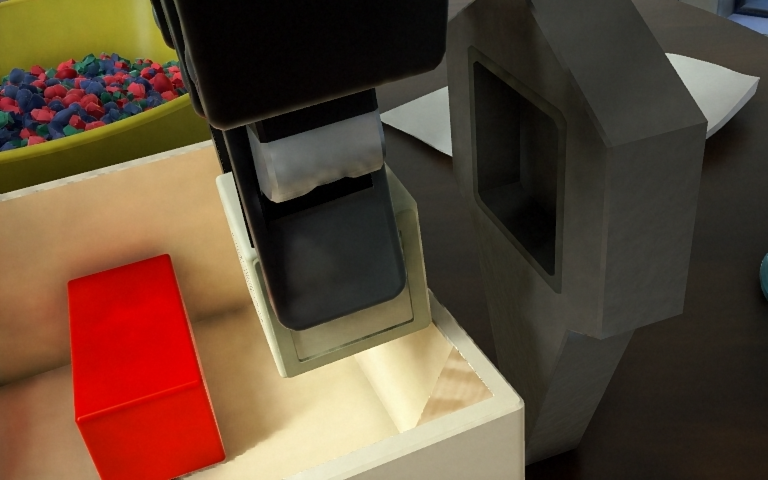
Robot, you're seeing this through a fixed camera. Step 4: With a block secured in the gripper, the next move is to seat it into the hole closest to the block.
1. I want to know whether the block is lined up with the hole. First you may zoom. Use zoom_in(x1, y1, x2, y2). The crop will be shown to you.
zoom_in(220, 0, 690, 470)
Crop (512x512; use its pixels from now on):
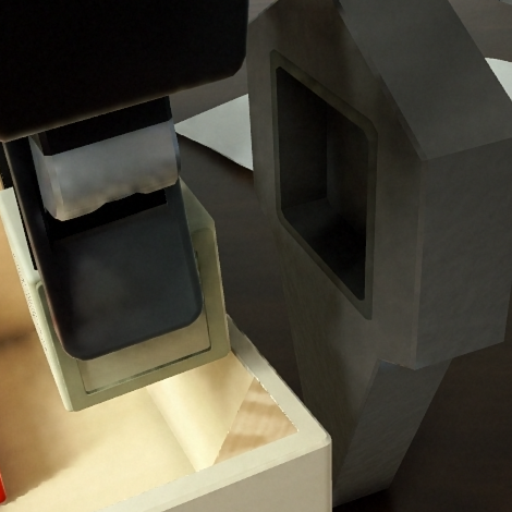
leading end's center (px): [193, 246]
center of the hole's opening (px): [318, 180]
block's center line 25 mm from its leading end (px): [56, 291]
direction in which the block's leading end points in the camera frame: [0.93, -0.31, 0.20]
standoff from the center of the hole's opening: 23.1 mm
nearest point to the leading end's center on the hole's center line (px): [193, 213]
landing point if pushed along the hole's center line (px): [313, 213]
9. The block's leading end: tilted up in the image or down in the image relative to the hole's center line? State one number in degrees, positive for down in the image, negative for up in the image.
-3
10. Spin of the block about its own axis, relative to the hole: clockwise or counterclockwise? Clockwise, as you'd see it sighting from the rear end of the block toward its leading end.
clockwise
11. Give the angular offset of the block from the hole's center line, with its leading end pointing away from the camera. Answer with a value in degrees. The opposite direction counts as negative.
0
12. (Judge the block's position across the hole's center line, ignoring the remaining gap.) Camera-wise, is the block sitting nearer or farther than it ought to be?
farther
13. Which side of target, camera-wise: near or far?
Far.
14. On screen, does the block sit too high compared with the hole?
No
